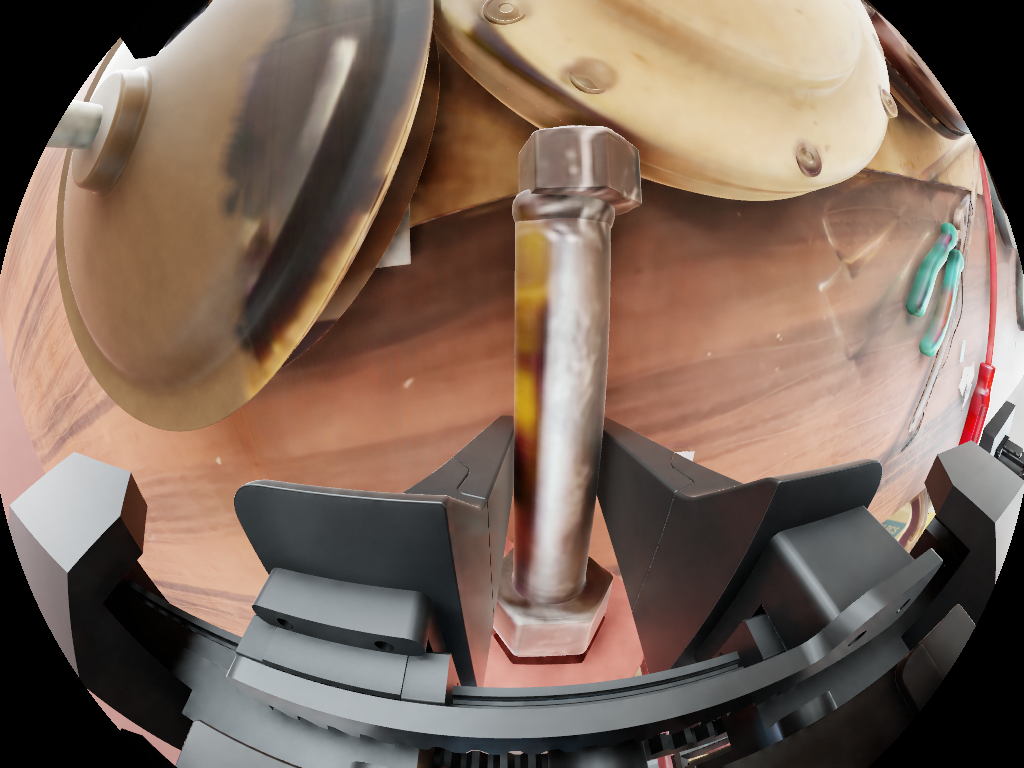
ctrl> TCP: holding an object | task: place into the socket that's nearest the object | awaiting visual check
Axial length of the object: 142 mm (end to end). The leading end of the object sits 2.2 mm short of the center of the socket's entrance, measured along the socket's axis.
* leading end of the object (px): [545, 616]
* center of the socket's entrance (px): [544, 618]
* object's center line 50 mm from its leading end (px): [554, 500]
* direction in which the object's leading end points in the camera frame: [0.00, 0.97, 0.23]
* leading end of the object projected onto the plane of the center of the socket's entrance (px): [544, 619]
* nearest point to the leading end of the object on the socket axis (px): [545, 615]
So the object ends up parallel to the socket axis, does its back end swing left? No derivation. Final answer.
no
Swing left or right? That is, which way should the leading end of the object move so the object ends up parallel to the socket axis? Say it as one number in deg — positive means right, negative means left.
-5
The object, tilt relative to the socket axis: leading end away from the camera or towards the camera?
towards
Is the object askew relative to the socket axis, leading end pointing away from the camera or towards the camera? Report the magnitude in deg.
towards, 4°
